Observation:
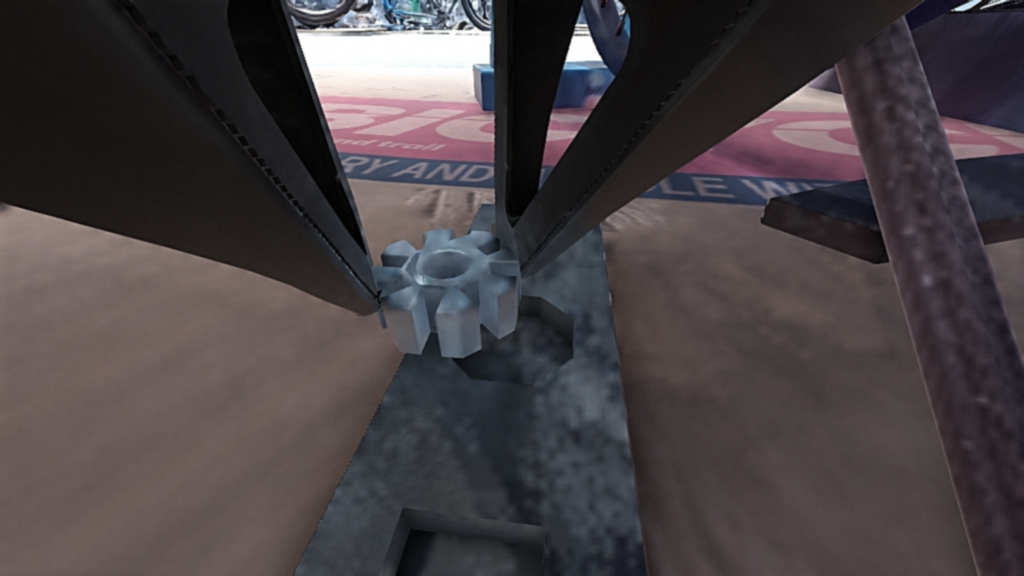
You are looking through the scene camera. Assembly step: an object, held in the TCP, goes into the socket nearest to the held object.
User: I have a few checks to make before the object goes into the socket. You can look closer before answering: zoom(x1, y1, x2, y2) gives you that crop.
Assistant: zoom(200, 110, 650, 560)
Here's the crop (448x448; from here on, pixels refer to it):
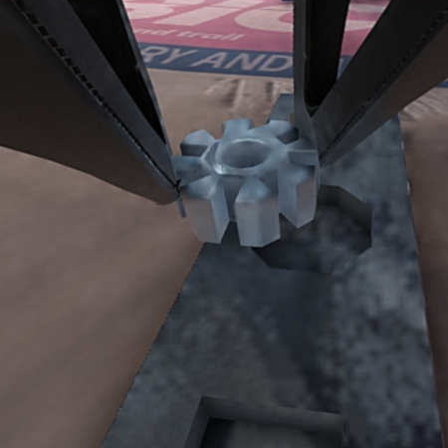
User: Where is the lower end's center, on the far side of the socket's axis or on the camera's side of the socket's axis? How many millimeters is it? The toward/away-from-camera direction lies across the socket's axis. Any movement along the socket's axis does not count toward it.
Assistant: 0.6 mm to the camera's side
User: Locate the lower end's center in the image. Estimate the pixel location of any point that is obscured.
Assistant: (250, 196)
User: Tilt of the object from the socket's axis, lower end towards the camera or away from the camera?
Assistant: away
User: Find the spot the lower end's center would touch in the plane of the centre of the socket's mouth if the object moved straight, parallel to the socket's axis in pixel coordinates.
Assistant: (254, 227)
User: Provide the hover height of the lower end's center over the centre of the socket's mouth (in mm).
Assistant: 9.5
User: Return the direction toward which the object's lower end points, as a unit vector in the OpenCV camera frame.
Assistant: [0.00, 0.80, 0.60]
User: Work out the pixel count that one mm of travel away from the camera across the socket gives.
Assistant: 2.7
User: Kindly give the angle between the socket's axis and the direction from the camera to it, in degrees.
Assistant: 48.8
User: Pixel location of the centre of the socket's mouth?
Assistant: (308, 221)
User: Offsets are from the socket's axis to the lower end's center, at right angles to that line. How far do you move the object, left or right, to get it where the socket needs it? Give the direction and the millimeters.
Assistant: 13.3 mm right
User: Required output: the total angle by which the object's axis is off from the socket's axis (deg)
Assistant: 2.6
